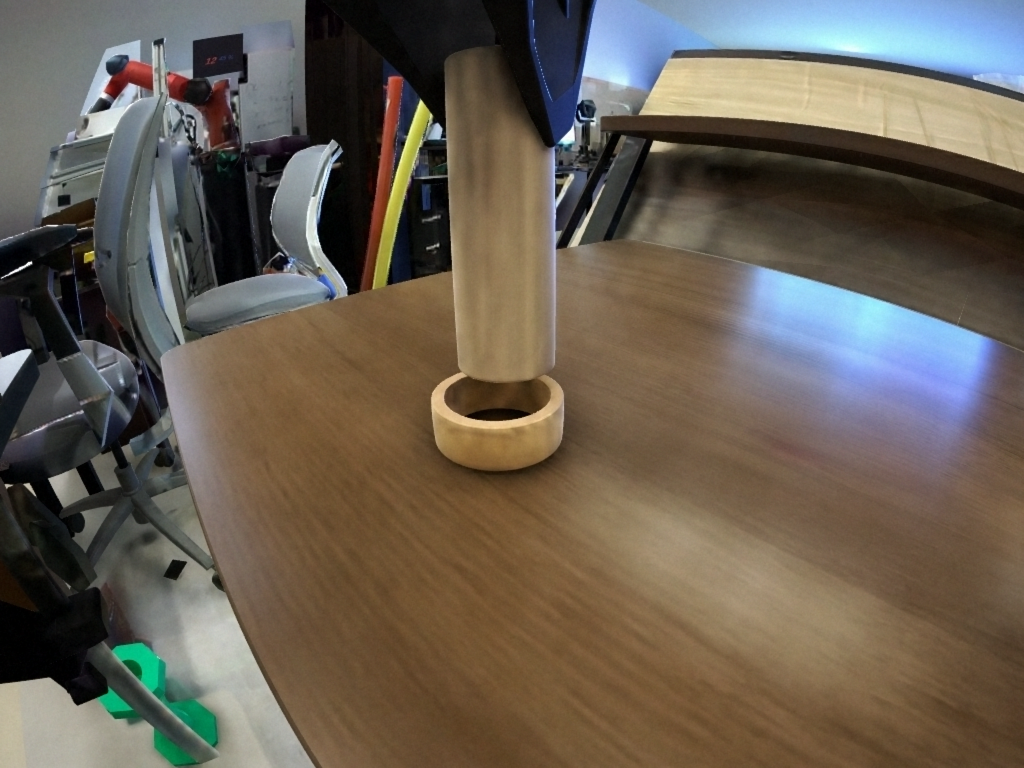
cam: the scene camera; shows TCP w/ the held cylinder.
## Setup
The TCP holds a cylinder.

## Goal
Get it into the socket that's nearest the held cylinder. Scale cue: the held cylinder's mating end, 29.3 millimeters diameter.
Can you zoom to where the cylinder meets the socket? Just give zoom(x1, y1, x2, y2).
zoom(160, 40, 650, 530)
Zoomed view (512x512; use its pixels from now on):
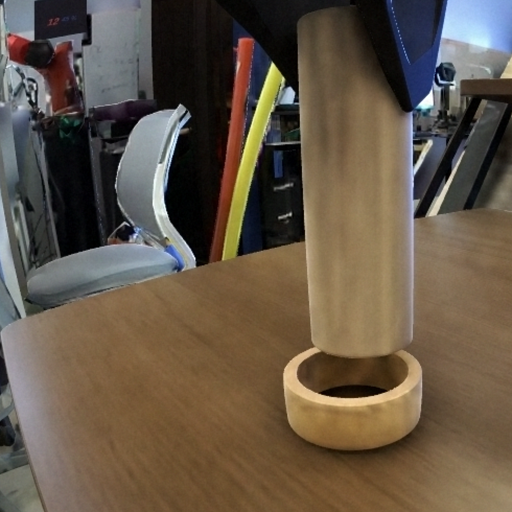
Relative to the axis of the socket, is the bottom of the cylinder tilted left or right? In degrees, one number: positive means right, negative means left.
+0.5
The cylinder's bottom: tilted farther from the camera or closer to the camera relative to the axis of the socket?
Closer
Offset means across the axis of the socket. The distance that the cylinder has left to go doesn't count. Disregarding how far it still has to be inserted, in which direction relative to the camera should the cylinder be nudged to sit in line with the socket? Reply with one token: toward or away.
toward
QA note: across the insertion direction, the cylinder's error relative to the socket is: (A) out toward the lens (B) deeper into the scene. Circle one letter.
B
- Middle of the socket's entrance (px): (352, 369)
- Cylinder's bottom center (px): (362, 338)
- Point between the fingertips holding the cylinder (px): (368, 105)
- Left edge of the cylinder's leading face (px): (311, 340)
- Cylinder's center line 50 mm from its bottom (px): (356, 163)
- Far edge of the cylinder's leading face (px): (361, 321)
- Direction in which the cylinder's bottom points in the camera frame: [0.03, 0.91, 0.41]
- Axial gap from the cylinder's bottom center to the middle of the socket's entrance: 8.4 mm
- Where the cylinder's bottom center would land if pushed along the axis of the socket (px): (362, 364)
